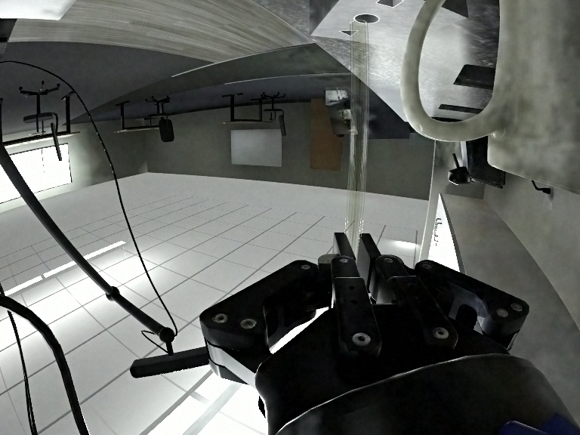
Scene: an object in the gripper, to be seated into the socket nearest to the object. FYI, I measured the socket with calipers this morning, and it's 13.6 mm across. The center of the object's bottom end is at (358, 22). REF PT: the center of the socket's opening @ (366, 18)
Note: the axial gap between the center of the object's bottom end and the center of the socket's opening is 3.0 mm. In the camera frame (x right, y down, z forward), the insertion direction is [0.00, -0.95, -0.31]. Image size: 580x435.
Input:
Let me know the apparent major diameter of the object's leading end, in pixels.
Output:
18 px

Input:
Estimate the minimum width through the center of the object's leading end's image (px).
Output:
7 px

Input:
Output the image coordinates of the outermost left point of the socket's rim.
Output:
(354, 18)

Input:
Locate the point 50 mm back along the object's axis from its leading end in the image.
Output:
(359, 104)

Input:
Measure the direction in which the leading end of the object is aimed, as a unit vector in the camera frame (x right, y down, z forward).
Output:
[0.01, -0.95, -0.30]

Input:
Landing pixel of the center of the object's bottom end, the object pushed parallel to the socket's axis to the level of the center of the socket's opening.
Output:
(358, 18)
